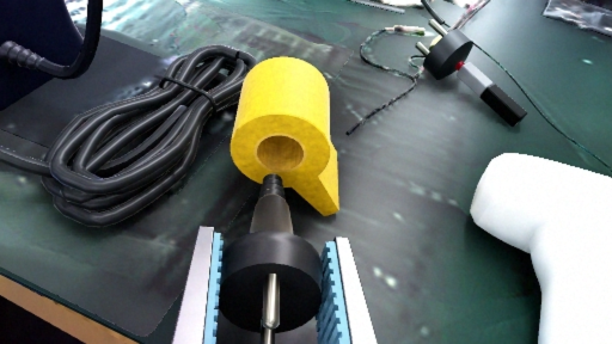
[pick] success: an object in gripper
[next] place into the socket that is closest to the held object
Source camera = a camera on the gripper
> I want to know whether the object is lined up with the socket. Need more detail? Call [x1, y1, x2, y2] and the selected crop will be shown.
[160, 80, 360, 280]
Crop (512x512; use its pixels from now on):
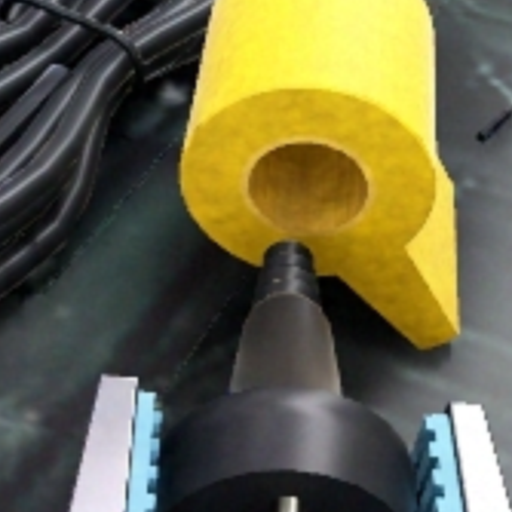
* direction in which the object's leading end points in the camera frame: [-0.04, -0.57, 0.82]

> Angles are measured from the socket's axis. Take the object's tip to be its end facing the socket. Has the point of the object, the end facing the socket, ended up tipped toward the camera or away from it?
Away from it
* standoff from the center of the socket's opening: 0.24 cm

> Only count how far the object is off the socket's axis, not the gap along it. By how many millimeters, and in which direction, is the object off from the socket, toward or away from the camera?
11.9 mm away from the camera

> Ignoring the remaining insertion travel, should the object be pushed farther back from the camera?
No.
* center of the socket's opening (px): (308, 188)
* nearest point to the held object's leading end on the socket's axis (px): (307, 198)
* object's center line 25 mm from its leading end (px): (286, 350)
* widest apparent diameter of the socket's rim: 121 px
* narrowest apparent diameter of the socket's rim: 89 px
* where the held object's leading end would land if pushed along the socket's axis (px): (289, 240)
